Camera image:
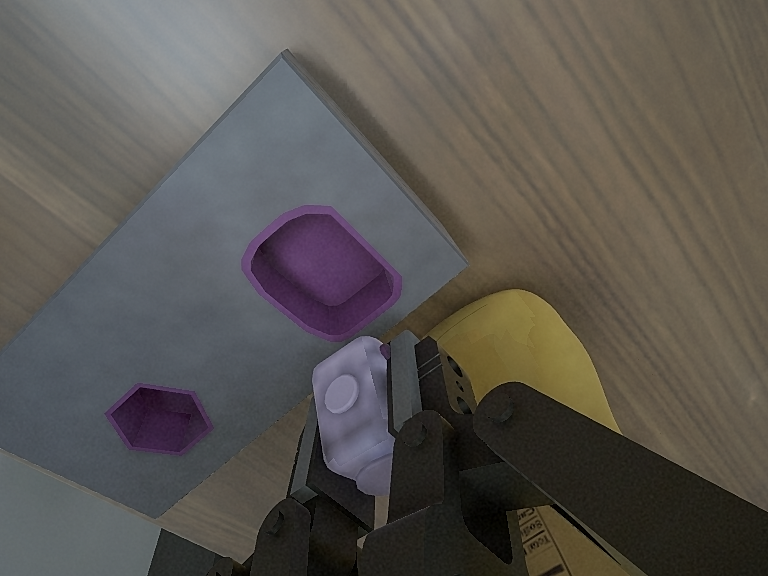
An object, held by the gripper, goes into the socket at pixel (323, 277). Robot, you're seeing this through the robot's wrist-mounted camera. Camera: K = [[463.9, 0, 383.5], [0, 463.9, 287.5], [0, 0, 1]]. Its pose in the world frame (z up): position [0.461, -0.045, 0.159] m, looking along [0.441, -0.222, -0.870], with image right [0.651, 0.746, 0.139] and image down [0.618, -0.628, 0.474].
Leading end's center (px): (370, 368)
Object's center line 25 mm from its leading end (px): (388, 443)
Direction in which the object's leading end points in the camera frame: [-0.21, -0.65, 0.73]
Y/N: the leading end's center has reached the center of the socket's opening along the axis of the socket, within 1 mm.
No
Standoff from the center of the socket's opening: 13.6 mm
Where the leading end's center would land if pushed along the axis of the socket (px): (365, 341)
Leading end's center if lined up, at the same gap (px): (324, 300)
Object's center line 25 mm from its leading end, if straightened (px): (381, 430)
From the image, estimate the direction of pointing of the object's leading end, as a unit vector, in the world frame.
[-0.22, 0.09, -0.97]
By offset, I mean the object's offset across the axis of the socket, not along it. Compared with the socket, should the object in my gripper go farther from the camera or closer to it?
It should go closer to the camera.
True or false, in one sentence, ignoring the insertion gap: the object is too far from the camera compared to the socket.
True, it is too far from the camera.
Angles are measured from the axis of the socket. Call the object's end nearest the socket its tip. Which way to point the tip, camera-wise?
Away from the camera.
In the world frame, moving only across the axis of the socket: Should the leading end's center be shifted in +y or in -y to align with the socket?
+y
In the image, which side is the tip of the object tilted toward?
Left
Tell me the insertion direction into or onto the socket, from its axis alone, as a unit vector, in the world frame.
[0.00, 0.00, -1.00]
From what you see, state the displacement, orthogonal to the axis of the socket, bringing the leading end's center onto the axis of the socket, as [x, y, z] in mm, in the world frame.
[-26.0, 6.9, 0.0]
